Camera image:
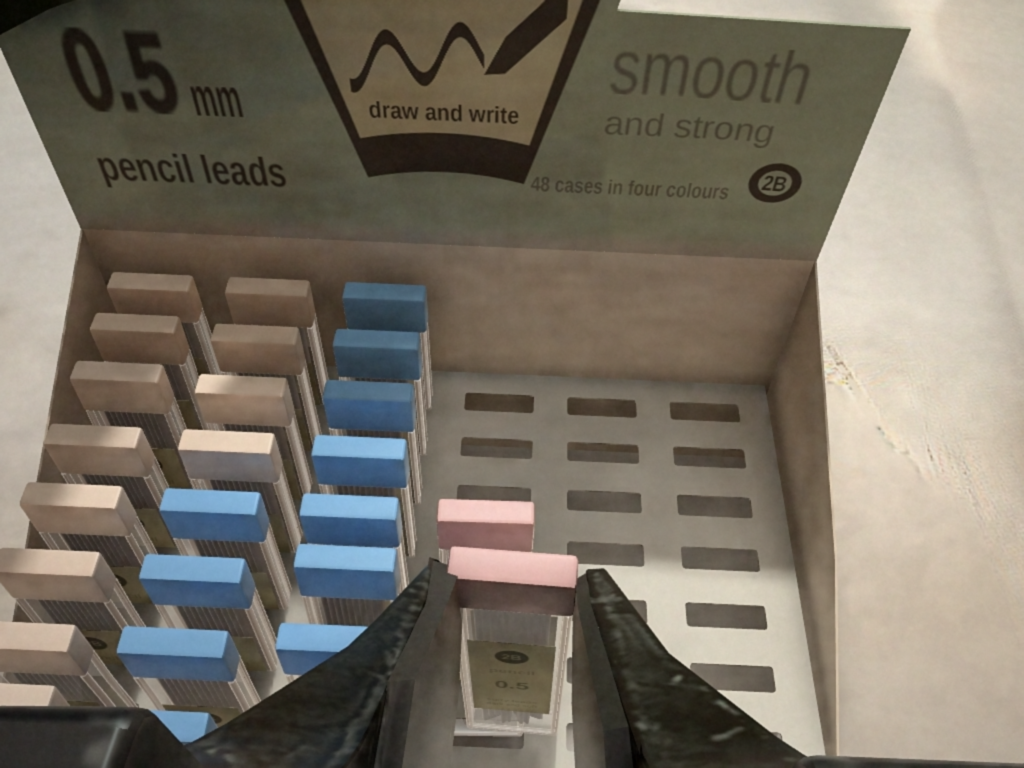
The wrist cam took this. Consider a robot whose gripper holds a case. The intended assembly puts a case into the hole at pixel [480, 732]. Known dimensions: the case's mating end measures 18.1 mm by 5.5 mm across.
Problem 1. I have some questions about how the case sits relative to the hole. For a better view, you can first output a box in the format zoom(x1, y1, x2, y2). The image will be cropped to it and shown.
zoom(340, 508, 600, 768)
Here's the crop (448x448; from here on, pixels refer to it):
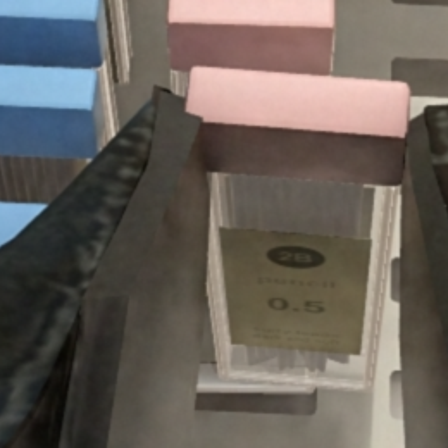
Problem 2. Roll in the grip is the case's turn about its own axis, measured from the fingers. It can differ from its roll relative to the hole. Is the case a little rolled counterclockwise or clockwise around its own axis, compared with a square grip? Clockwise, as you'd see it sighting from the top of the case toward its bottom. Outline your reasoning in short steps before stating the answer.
Across its bottom, its midline runs from (220, 357) to (375, 371)
Square in the fingers, that would run from (220, 361) to (375, 367)
So it's rolled about 3° clockwise
=> clockwise
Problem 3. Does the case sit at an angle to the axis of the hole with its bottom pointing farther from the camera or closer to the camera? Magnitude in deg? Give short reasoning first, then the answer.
Bottom at (297, 364)
50 mm back along its center line: (297, 206)
If it were straight, that would be at (311, 168)
The difference has a component of 37.9 px closer to the camera
At about 9.92 px/mm, that's 37.9 / 9.92 = 3.8 mm
Its top leans asin(3.8 / 50) = 4° that way, so its bottom points farther from the camera
=> farther, 4°
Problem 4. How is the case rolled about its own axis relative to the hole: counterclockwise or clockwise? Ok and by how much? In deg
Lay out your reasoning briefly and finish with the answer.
Across its bottom, its midline runs from (220, 357) to (375, 371)
Matched to the hole, that would run from (220, 361) to (375, 367)
So it's rolled about 3° clockwise
=> clockwise, 3°
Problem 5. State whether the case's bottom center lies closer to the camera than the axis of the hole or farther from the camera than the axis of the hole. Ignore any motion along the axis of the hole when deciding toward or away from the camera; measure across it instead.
farther
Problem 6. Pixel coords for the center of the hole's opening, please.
(241, 387)
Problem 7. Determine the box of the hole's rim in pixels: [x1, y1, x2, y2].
[165, 360, 317, 415]
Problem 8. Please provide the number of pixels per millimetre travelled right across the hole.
8.6
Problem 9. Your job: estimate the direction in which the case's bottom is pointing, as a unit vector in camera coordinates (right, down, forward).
[0.00, 0.57, 0.82]
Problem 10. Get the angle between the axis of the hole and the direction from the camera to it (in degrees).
20°
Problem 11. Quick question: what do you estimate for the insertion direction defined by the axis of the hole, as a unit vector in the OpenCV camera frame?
[-0.03, 0.63, 0.78]
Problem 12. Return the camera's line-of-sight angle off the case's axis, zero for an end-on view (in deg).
16°
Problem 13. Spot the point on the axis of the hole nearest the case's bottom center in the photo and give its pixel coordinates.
(241, 378)
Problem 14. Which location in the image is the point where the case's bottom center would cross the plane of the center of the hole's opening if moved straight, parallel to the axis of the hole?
(297, 373)
